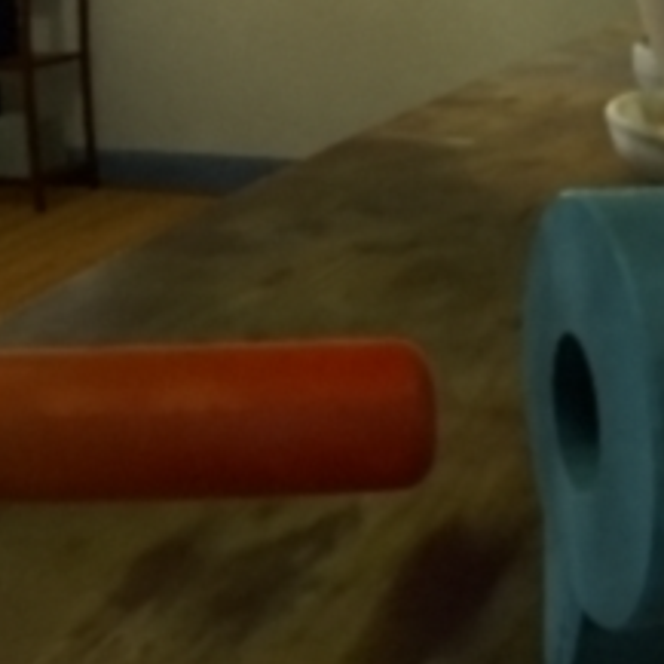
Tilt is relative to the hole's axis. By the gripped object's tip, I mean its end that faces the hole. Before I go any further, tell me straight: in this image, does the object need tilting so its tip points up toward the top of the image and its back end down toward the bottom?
Yes

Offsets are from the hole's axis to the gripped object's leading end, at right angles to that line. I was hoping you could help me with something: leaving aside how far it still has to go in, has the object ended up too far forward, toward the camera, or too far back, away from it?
forward

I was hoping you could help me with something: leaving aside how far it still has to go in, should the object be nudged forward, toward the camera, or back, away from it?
back

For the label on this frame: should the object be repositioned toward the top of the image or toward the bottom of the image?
Bottom
